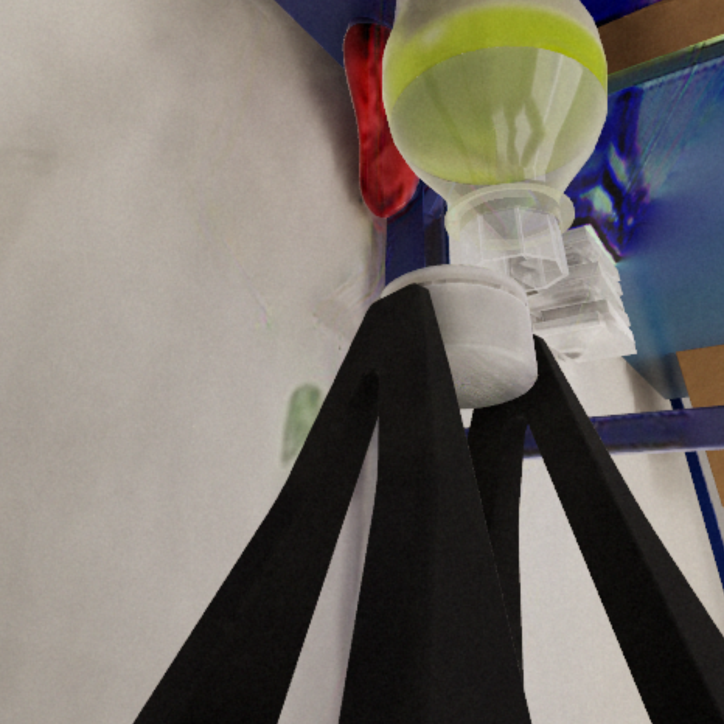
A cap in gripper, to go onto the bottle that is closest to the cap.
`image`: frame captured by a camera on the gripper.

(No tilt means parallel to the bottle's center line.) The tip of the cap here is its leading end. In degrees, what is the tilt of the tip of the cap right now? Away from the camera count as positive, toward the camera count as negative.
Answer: +9°
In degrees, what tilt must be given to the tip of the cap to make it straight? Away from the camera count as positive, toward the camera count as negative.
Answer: -9°
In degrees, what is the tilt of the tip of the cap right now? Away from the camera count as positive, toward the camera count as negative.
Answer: +9°
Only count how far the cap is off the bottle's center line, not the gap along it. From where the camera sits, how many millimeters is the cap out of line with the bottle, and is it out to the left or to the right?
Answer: 14.5 mm, to the left
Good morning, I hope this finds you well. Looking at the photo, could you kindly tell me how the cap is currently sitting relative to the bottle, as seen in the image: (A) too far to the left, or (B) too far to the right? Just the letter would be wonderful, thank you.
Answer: A
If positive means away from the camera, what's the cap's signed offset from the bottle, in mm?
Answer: -9.6 mm
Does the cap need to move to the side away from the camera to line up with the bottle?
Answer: Yes
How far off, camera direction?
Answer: 9.6 mm too close to the camera.
